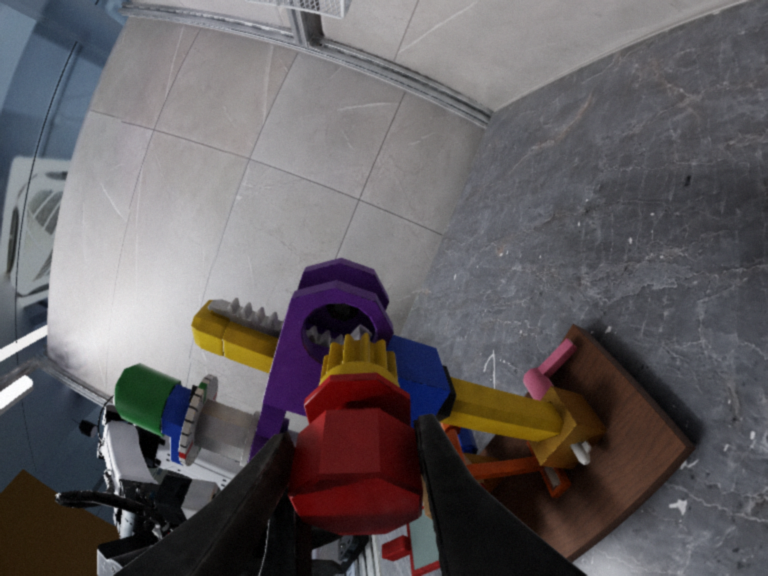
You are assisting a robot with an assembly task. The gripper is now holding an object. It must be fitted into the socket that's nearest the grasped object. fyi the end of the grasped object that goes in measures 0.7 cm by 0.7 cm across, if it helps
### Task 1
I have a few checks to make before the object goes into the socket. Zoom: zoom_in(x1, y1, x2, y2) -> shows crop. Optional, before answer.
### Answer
zoom_in(280, 260, 410, 390)
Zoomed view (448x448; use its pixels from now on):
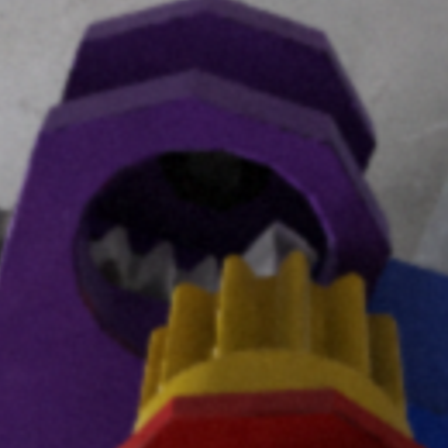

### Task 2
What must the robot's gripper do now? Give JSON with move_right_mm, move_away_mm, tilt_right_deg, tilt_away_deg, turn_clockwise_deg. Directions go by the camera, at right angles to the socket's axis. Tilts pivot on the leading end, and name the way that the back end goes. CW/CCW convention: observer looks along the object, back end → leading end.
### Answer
{"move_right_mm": -8.5, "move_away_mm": -4.3, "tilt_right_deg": 1, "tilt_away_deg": -3, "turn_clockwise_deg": -19}

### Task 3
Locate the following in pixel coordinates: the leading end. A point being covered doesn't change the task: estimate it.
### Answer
(279, 241)

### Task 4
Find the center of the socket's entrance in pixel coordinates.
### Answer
(217, 158)

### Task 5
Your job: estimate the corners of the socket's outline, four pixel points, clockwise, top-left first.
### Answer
(199, 124), (254, 143), (233, 191), (180, 172)

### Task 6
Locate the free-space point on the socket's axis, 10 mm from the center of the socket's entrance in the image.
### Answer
(213, 193)

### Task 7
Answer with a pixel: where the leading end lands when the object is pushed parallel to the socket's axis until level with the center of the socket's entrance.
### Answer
(279, 190)
